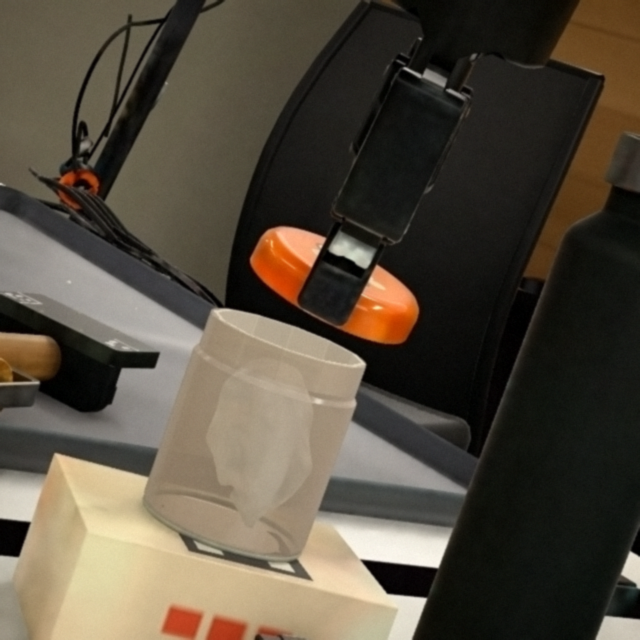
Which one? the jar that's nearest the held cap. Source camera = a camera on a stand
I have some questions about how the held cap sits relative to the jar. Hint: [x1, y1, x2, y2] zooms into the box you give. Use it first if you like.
[130, 170, 450, 490]
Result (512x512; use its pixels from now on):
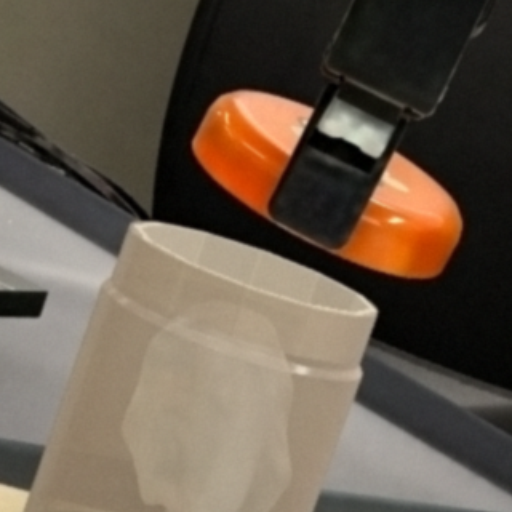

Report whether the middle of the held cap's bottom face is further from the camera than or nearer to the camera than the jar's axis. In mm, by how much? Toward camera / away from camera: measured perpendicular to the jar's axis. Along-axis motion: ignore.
Can't tell exactly from this view: somewhere between 2.0 mm further and 14.0 mm further. I'd look again from closer, or from another side.

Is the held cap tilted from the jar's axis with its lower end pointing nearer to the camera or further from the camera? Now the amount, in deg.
7° further

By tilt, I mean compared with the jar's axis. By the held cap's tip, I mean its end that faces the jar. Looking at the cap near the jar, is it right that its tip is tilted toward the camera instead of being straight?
No

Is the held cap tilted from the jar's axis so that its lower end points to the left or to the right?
Left

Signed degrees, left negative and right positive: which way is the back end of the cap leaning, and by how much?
+8°

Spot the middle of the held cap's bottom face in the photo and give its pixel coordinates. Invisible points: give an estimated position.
(317, 205)

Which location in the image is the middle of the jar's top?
(255, 267)

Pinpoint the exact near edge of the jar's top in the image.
(248, 286)

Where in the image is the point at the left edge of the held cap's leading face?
(191, 140)

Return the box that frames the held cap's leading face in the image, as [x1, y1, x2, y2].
[191, 134, 442, 279]

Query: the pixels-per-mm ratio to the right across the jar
3.9

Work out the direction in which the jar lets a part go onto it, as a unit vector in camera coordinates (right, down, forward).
[-0.33, 0.93, 0.14]

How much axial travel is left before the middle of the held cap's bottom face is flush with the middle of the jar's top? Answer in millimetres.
19.3 mm

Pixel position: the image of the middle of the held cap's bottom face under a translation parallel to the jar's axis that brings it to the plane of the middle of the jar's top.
(292, 276)
